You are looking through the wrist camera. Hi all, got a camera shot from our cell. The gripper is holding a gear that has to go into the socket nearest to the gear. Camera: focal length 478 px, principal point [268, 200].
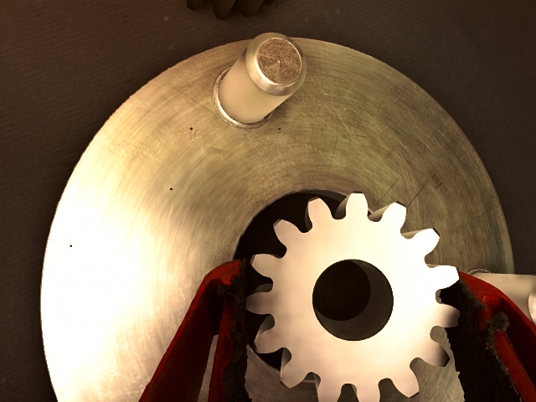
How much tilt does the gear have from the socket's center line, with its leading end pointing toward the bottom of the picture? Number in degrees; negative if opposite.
-3
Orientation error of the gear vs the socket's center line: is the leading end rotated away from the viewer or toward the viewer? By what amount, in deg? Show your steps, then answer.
If it were straight, the gear would be seen about 29° from end-on
It's seen about 7° from end-on
Its tail end leans 29 - 7 = 22° toward the viewer, so its leading end points away from the viewer
Answer: Away, 22 deg
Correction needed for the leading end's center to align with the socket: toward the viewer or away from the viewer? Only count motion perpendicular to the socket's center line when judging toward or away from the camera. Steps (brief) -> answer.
Leading end at [339, 289], socket at [321, 282]
Gap along the axis ≈ 11.6 mm
Pushed straight in, it lands at [318, 286]
Its miss has a component of 2.3 px toward the viewer
Scale that way ≈ 3.36 px/mm
Offset = 2.3 / 3.36 = 0.7 mm
Answer: Away
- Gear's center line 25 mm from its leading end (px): [352, 299]
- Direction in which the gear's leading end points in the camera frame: [0.05, 0.11, 0.99]
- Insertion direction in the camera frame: [-0.34, 0.11, 0.93]
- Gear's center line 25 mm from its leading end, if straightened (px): [401, 297]
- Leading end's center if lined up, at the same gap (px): [342, 285]
